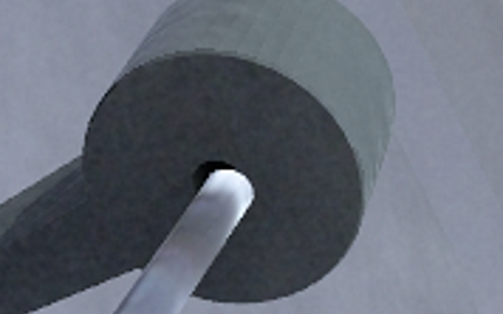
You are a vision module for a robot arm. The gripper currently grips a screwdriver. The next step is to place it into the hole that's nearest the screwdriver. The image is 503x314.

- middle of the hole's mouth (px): (218,184)
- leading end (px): (232,187)
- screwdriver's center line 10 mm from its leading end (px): (200,231)
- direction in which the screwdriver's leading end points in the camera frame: [0.45, -0.50, 0.74]
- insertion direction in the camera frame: [0.35, -0.51, 0.79]
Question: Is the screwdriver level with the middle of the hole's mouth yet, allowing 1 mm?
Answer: no
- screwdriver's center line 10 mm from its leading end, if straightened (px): (209,232)
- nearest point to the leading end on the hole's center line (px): (187,245)
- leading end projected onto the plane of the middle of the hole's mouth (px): (261,128)
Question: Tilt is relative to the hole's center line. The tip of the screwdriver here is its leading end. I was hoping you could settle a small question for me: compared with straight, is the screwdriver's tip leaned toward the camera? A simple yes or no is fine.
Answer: Yes
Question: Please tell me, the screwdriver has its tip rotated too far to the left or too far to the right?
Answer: Too far to the right.
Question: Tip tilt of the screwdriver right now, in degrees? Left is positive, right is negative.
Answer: -5°
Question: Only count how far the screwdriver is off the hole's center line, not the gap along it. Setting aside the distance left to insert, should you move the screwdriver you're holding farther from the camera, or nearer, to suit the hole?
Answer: Farther
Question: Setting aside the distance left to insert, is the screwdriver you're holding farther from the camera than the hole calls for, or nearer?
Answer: Nearer
